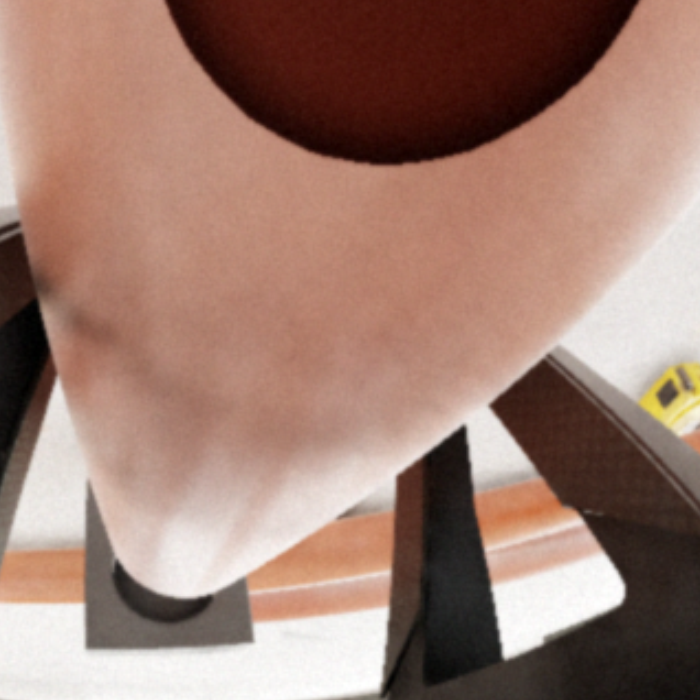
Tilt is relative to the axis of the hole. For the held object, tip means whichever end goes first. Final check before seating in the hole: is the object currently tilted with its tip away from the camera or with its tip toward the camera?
It is tilted with its tip 11° away from the camera.
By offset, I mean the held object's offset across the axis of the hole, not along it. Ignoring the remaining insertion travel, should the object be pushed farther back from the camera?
Yes.
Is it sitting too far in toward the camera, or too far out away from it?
Too far in toward the camera
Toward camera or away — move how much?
11.7 mm away from the camera.
